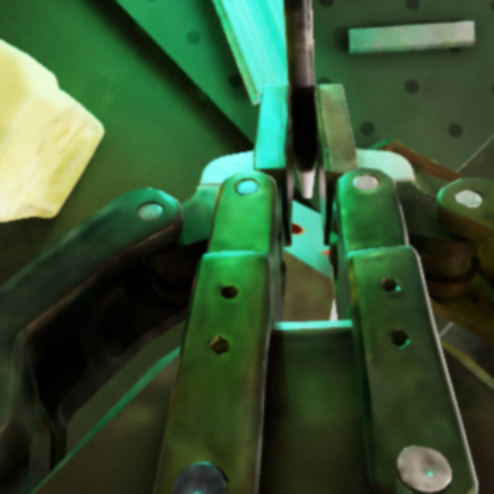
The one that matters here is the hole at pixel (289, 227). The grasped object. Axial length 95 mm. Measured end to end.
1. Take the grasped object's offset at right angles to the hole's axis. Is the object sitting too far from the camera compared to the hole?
No

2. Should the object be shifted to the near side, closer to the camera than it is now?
No

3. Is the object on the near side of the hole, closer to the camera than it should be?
Yes

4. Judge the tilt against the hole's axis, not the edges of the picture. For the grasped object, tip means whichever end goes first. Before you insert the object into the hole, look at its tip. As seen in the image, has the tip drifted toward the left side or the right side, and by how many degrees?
The right side, 11.4 degrees

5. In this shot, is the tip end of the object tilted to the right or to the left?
It's tilted to the right.

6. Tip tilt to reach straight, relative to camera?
5.3° toward the camera.

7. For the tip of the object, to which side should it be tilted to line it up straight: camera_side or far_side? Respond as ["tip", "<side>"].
["tip", "camera_side"]

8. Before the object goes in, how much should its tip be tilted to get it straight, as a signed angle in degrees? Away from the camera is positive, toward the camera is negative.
-5.3°

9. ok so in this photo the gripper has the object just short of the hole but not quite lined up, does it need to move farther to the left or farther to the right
farther to the left

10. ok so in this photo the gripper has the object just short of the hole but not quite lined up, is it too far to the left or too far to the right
too far to the right

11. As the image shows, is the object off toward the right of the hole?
Yes
